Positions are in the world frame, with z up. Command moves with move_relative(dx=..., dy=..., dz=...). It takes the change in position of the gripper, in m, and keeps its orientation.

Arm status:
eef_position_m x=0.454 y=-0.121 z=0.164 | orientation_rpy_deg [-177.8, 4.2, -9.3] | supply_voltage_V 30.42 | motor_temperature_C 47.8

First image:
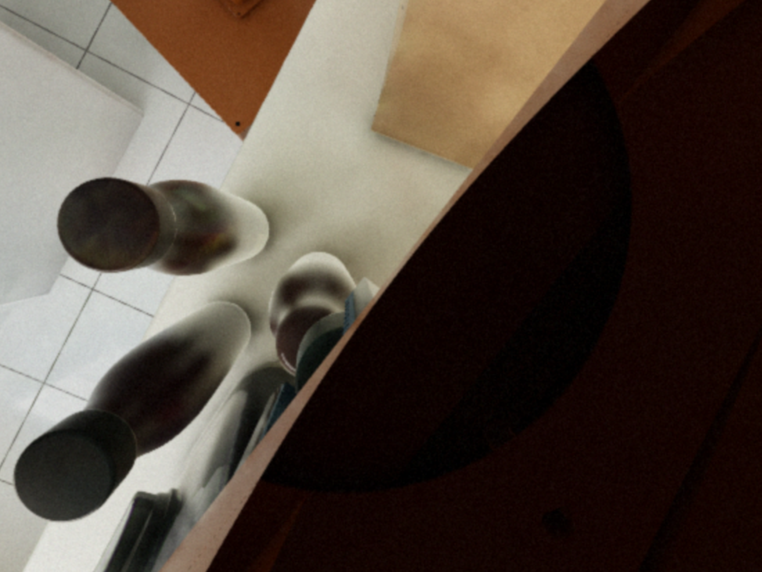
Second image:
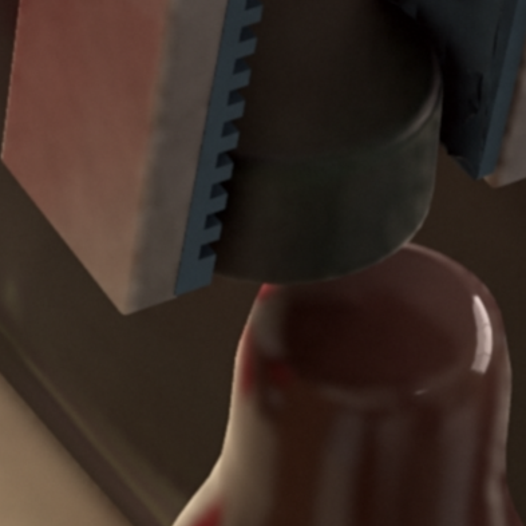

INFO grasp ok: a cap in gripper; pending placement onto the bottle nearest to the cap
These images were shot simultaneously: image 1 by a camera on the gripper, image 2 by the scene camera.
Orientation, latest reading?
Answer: [-177.8, 4.2, -9.3]
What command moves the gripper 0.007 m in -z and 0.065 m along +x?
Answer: move_relative(dx=0.065, dy=0.000, dz=-0.007)
